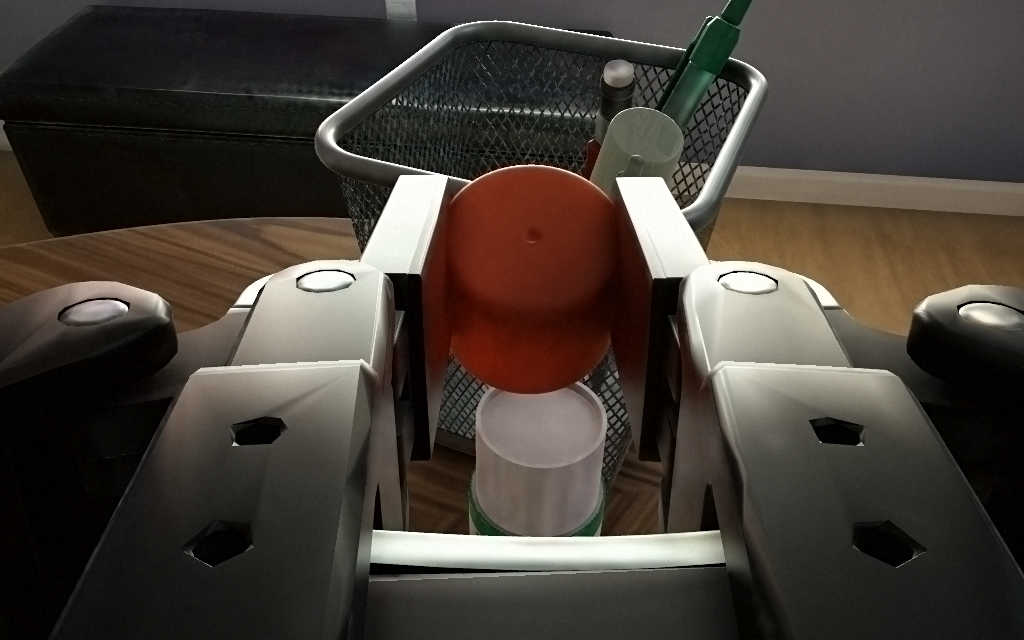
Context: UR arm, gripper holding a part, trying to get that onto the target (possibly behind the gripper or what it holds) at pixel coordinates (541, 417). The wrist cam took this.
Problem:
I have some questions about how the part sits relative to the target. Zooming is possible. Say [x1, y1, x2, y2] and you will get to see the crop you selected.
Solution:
[230, 120, 750, 640]
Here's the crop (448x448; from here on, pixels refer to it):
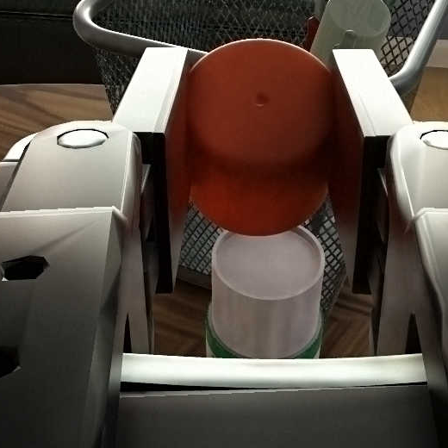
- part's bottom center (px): (257, 170)
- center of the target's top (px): (268, 255)
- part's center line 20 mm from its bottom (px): (260, 105)
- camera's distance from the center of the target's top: 15.0 cm
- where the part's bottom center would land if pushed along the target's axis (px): (253, 268)
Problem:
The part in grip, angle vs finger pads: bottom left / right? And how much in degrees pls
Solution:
left, 1°
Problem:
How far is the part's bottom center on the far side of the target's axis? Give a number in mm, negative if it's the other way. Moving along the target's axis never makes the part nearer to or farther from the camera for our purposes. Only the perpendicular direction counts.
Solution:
-4
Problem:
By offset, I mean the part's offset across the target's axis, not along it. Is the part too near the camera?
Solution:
Yes
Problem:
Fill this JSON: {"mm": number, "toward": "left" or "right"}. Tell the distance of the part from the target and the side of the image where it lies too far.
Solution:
{"mm": 3, "toward": "left"}
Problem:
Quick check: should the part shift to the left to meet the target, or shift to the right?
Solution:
It should shift to the right.
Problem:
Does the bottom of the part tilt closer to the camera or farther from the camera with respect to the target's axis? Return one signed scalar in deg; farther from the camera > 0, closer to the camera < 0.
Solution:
20
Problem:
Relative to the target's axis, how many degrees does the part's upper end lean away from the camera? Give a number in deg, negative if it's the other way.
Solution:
-20
